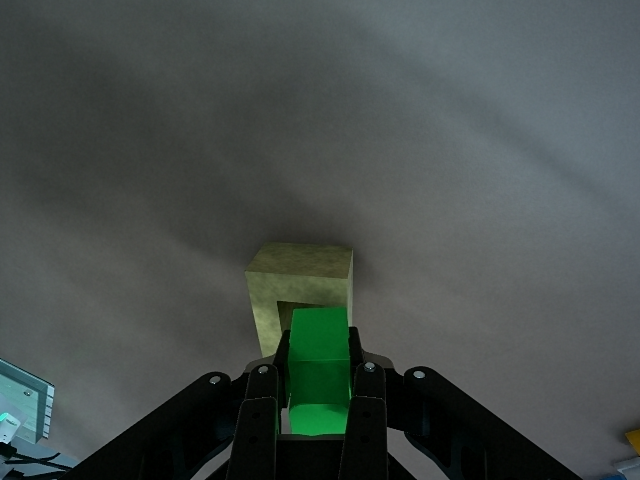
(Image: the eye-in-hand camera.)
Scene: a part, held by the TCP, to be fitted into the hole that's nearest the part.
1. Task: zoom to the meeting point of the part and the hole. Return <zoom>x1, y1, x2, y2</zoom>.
<zoom>210, 260, 430, 480</zoom>
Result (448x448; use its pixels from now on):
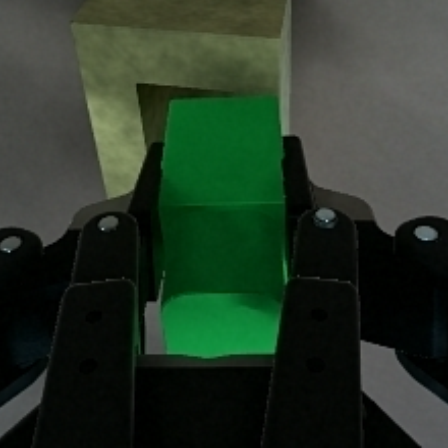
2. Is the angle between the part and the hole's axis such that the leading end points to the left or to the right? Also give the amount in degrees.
Left, 10°
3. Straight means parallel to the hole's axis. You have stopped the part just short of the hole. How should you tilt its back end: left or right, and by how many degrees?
Left, 10°
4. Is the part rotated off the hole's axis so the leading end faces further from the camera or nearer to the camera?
Further
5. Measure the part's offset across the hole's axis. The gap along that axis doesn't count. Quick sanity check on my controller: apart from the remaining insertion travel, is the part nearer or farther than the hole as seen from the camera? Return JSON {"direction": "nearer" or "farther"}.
{"direction": "nearer"}
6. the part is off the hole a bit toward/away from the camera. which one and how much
toward, 9.4 mm
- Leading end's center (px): [229, 173]
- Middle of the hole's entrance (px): [191, 159]
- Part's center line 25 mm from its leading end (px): [228, 245]
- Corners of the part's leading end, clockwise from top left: [169, 98], [278, 94], [279, 237], [188, 239]
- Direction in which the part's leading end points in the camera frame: [0.01, -0.47, 0.88]
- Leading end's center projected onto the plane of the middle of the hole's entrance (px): [234, 151]
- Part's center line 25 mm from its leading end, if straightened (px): [213, 245]
